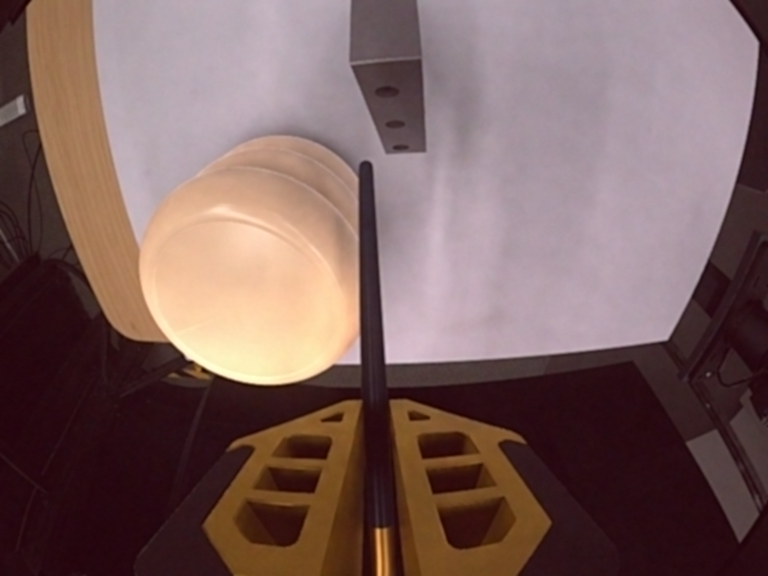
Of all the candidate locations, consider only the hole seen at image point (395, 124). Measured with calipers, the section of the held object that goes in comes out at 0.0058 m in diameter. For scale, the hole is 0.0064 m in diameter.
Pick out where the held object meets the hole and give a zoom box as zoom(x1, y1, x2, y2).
zoom(290, 70, 460, 240)
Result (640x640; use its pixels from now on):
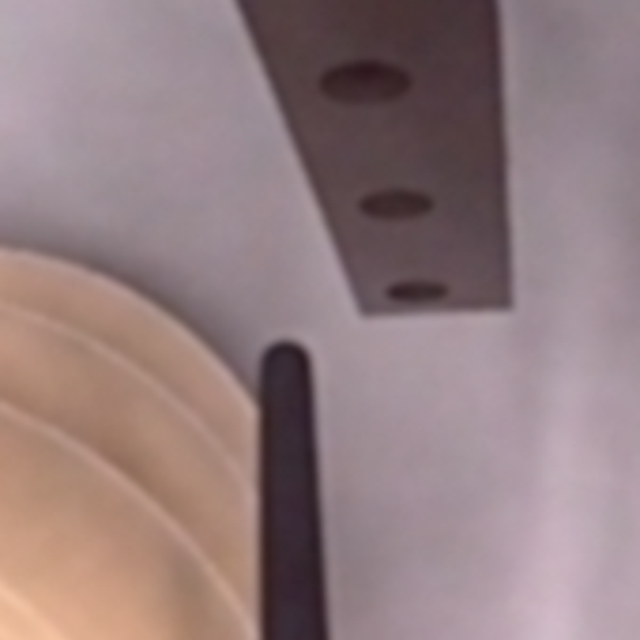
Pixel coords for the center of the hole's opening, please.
x=395, y=205
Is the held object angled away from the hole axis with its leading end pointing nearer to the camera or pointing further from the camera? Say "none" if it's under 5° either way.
further
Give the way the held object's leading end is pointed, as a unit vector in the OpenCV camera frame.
[-0.04, -0.99, 0.11]
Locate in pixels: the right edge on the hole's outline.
x=434, y=205
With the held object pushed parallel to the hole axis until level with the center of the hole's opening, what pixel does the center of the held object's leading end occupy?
x=283, y=194
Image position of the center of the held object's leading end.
x=285, y=343
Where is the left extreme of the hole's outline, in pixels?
x=357, y=206
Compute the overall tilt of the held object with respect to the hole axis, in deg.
8°
